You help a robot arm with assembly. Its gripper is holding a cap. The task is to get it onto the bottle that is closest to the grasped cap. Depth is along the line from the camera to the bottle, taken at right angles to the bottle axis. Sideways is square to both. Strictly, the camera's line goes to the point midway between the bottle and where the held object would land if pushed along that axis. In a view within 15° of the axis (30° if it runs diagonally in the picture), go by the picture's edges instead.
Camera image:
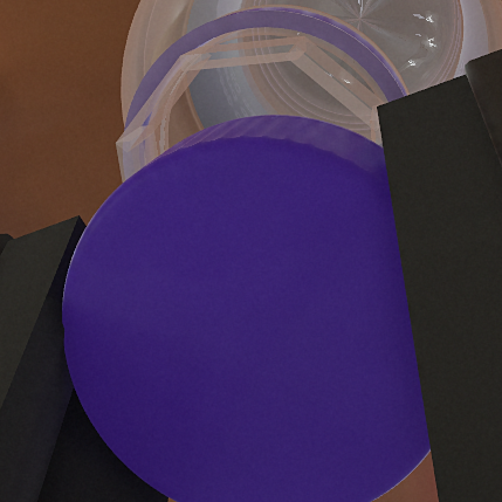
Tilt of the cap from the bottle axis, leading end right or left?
right
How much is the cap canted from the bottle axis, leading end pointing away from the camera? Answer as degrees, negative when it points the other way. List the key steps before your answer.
Leading end at (279, 298)
10 mm back along its center line: (257, 338)
If it were straight, that would be at (262, 347)
The difference has a component of 5.8 px toward the camera
At about 11.55 px/mm, that's 5.8 / 11.55 = 0.5 mm
Its tail end leans asin(0.5 / 10) = 3° that way, so its leading end points away from the camera
Answer: 3
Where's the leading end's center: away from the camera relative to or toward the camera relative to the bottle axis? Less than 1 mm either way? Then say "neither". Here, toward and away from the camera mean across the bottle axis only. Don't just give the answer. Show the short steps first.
Leading end at (279, 298), bottle at (254, 186)
Gap along the axis ≈ 6.5 mm
Pushed straight on, it lands at (288, 271)
Its miss has a component of 62.6 px away from the camera
Scale that way ≈ 9.87 px/mm
Offset = 62.6 / 9.87 = 6.3 mm
Answer: away
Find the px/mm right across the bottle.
10.6
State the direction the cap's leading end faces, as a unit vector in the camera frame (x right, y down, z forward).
[0.16, -0.23, 0.96]
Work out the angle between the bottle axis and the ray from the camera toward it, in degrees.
18
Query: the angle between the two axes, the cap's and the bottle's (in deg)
5
